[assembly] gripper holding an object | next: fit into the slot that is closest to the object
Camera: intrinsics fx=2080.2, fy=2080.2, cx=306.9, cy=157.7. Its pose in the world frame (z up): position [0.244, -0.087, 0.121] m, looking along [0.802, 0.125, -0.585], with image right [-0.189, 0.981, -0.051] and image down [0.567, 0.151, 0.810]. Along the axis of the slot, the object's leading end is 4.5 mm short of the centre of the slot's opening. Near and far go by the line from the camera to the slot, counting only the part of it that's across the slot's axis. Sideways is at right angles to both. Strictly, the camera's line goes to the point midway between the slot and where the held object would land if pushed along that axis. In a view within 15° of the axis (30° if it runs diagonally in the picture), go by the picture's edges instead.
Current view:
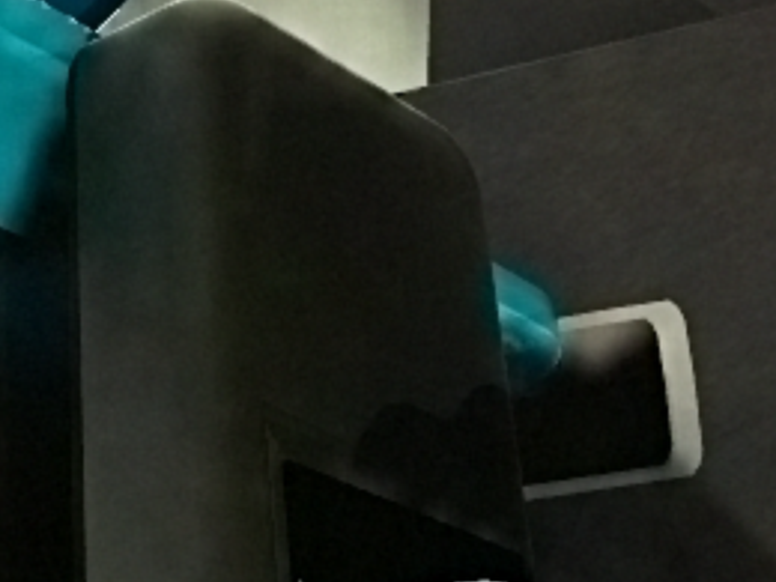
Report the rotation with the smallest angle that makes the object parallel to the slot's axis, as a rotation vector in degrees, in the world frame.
[-7, 4, -11]

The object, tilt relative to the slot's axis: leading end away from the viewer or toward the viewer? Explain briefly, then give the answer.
Leading end at [504, 376]
30 mm back along its center line: [177, 211]
If it were straight, that would be at [287, 255]
The difference has a component of 126.7 px away from the viewer
At about 18.29 px/mm, that's 126.7 / 18.29 = 6.9 mm
Its back end leans asin(6.9 / 30) = 13° that way, so its leading end points toward the viewer
Answer: toward

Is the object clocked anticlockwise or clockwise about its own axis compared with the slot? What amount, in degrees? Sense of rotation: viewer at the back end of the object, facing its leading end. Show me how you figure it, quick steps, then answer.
Across its leading end, its midline runs from [500, 352] to [509, 401]
Matched to the slot, that would run from [503, 351] to [506, 402]
So it's rolled about 7° anticlockwise
Answer: 7° anticlockwise

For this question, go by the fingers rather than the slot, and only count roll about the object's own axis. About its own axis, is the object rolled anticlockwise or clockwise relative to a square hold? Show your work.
Across its leading end, its midline runs from [500, 352] to [509, 401]
Square in the fingers, that would run from [501, 351] to [508, 402]
So it's rolled about 2° anticlockwise
Answer: anticlockwise

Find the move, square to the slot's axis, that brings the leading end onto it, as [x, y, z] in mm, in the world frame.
[0.9, -0.7, 1.2]

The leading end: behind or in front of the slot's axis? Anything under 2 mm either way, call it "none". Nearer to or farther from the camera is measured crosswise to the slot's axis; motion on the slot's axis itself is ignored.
none

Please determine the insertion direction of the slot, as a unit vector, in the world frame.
[0.77, 0.56, -0.30]

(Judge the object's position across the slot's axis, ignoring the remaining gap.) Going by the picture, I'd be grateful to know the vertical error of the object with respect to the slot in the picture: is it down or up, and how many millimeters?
Up, 1.6 mm

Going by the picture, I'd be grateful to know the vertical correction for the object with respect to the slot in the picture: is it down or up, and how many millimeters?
Down, 1.6 mm

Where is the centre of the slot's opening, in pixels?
[514, 413]

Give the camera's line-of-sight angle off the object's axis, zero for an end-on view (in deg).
36

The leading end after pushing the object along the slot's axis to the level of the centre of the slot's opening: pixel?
[529, 390]

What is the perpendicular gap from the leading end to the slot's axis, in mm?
1.6
